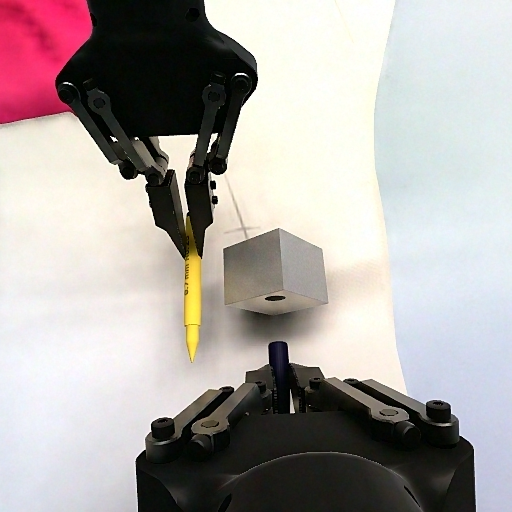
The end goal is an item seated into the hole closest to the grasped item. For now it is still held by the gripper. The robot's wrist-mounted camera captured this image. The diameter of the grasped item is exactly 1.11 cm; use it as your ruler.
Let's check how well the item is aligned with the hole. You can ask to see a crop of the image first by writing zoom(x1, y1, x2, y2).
zoom(170, 270, 360, 460)
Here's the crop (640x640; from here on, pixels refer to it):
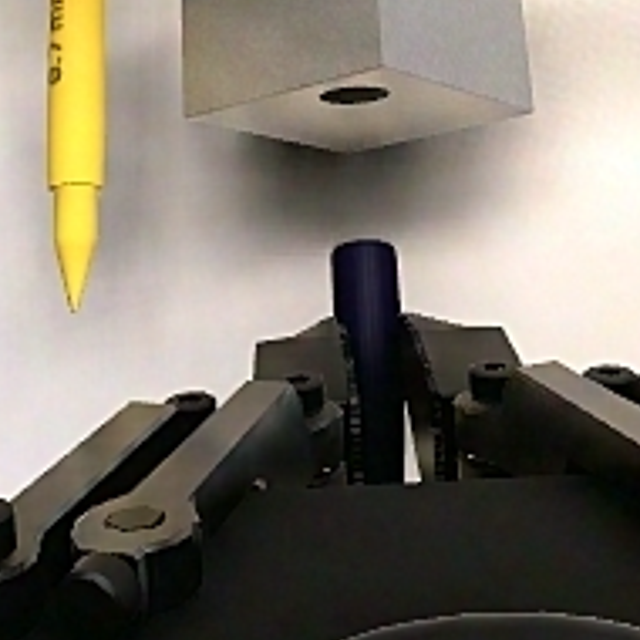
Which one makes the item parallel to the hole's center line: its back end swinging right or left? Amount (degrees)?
right, 0.2 degrees
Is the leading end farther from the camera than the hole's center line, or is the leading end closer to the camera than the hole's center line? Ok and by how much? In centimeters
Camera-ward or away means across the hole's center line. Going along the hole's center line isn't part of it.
Hard to tell from this view: probably between 0.20 cm closer and 0.80 cm farther. A closer look or another angle would help.
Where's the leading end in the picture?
(363, 248)
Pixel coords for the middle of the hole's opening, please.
(354, 95)
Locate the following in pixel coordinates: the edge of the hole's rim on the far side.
(355, 103)
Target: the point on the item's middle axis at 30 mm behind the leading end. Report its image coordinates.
(375, 437)
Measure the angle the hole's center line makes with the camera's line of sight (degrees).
75.7 degrees
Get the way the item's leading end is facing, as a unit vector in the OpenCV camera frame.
[-0.04, -0.87, 0.49]
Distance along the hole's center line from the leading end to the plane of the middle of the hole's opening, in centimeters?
2.55 cm
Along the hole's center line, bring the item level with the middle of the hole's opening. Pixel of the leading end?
(352, 99)
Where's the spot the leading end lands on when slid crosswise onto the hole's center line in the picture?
(364, 246)
